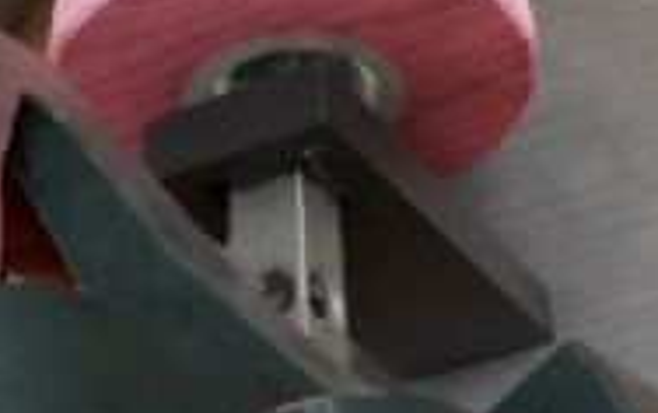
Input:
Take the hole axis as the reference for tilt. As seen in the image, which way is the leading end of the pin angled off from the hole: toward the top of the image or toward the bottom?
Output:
top
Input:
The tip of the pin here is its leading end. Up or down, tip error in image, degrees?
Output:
Up 8°
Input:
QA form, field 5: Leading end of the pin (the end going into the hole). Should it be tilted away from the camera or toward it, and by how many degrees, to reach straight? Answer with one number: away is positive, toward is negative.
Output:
5°
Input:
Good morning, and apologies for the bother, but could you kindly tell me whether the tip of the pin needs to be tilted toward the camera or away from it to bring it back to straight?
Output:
Away
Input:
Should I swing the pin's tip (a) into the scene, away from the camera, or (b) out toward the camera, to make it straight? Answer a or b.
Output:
a
